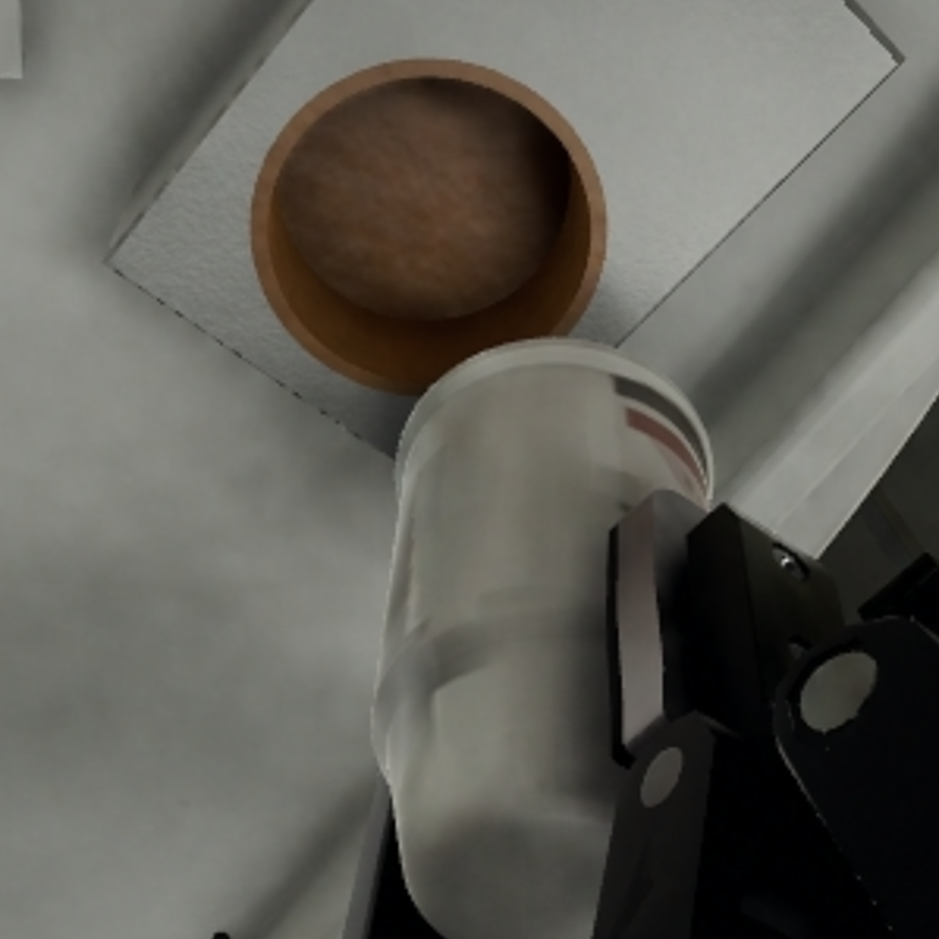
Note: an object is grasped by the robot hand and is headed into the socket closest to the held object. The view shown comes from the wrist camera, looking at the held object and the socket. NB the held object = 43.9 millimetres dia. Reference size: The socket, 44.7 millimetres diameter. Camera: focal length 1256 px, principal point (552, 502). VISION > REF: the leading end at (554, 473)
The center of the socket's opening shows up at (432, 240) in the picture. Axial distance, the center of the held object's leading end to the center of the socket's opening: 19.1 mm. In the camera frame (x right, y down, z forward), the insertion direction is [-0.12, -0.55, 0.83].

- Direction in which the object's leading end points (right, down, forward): [0.00, -0.58, 0.81]
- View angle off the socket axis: 22°
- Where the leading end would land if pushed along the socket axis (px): (539, 407)
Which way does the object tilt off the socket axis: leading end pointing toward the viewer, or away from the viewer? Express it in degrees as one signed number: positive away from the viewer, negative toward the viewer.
-1
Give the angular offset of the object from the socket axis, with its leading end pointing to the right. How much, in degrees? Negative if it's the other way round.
7
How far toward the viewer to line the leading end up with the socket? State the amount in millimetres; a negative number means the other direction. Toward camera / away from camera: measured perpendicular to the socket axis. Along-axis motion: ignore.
29.2
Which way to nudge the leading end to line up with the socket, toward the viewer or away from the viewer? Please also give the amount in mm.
Toward, 29.2 mm
